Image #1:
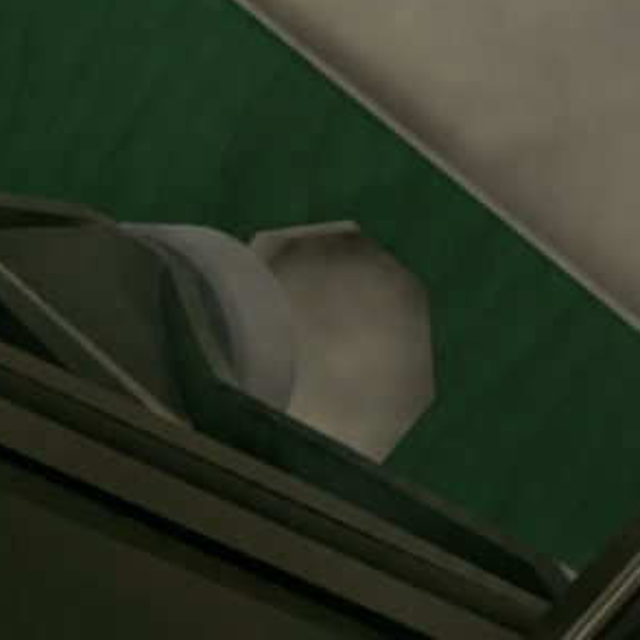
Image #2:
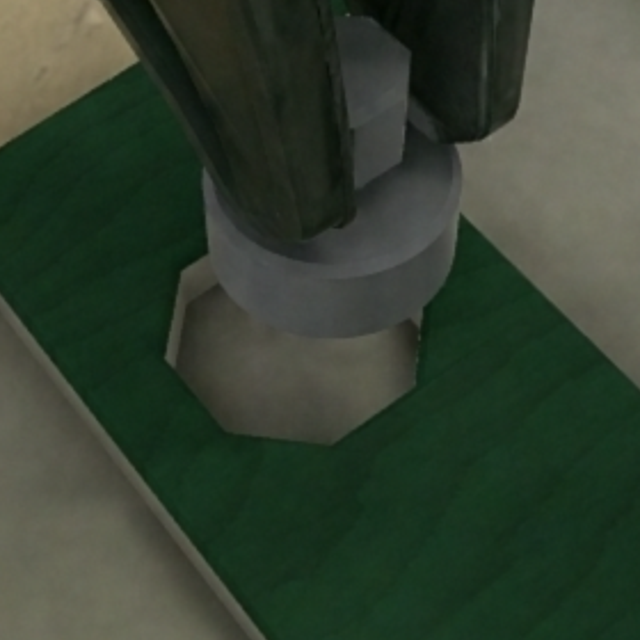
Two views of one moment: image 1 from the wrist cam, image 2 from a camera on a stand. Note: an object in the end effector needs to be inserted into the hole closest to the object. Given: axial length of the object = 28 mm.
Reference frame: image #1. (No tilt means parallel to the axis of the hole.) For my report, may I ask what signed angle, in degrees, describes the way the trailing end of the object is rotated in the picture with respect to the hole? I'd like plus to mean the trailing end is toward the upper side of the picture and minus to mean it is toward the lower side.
-5°
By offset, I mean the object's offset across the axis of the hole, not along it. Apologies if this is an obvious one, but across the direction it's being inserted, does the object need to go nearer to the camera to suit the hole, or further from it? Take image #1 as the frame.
nearer
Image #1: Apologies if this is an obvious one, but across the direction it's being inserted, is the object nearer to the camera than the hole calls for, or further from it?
further
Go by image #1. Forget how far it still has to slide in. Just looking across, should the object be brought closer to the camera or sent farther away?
closer
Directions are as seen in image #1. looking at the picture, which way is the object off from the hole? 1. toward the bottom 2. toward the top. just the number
1
